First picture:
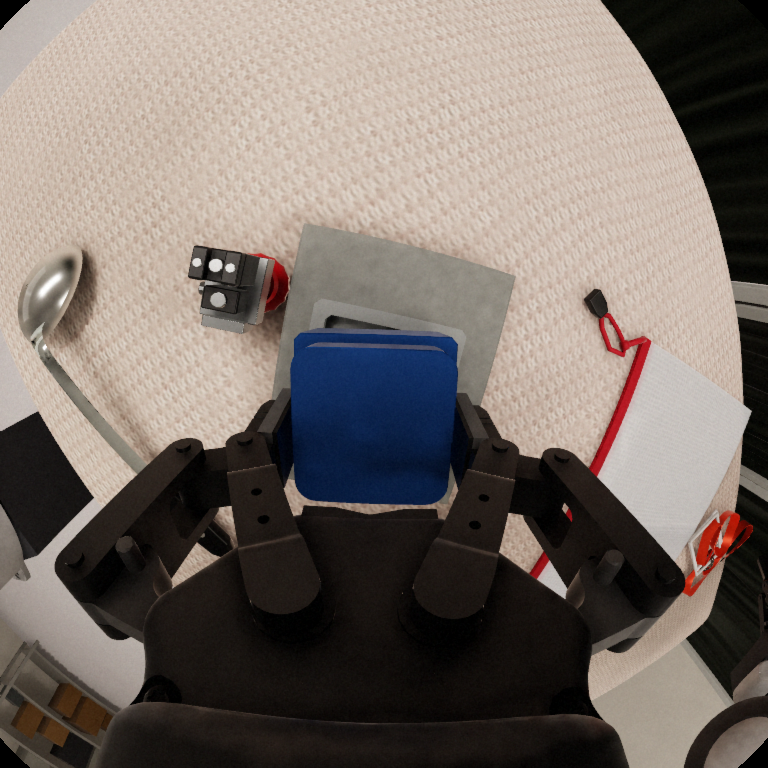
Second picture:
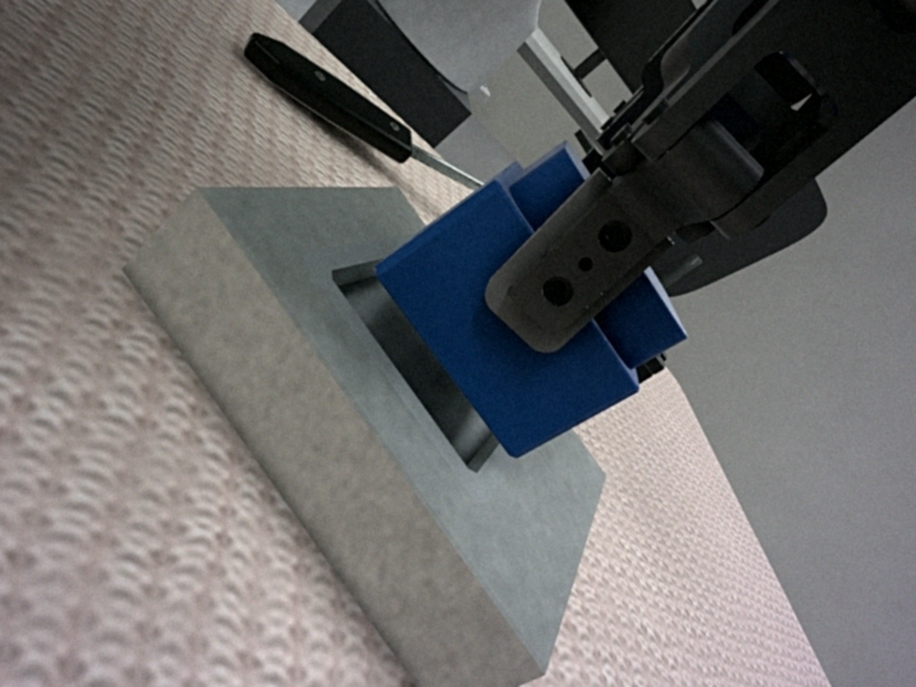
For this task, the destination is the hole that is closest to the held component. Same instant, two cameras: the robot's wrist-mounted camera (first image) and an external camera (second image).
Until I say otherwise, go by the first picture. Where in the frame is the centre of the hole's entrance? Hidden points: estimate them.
[375, 391]
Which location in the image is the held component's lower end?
[375, 395]
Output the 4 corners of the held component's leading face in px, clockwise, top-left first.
[313, 327], [442, 331], [433, 457], [314, 453]
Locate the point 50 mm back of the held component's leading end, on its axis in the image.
[372, 429]
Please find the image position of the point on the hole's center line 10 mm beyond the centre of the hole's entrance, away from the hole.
[376, 397]
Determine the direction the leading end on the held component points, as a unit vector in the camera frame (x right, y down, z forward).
[0.00, -0.20, 0.98]
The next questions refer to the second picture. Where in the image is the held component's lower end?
[462, 332]
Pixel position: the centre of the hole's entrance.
[443, 346]
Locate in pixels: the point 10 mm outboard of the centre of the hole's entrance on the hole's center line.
[468, 327]
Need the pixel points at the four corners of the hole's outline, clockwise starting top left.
[326, 271], [420, 249], [531, 402], [474, 477]
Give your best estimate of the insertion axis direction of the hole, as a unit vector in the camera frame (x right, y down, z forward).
[-0.74, 0.54, 0.40]
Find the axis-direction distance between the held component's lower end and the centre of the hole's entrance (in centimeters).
0.73 cm
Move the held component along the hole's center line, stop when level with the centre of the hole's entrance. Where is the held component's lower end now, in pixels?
[444, 346]
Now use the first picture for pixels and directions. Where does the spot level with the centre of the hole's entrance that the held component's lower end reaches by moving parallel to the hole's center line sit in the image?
[374, 390]
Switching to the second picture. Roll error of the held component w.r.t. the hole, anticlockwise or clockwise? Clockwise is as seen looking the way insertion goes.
anticlockwise
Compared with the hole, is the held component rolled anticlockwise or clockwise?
anticlockwise
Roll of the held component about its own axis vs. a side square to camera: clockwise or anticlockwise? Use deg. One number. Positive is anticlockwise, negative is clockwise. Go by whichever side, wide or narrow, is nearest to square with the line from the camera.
10
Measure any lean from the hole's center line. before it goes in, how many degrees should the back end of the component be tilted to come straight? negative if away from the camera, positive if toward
+5°
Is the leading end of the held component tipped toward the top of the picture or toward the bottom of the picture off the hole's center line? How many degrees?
up, 3 degrees
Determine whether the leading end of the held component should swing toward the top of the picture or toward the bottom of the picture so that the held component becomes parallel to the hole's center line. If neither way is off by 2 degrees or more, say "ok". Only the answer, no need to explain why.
down
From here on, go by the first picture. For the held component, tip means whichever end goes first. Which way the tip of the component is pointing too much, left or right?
It points too much to the right.
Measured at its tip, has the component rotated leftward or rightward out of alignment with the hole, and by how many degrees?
Rightward, 3°
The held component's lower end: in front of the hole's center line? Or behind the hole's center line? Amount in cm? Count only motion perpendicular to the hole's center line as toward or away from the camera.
in front, 0.04 cm
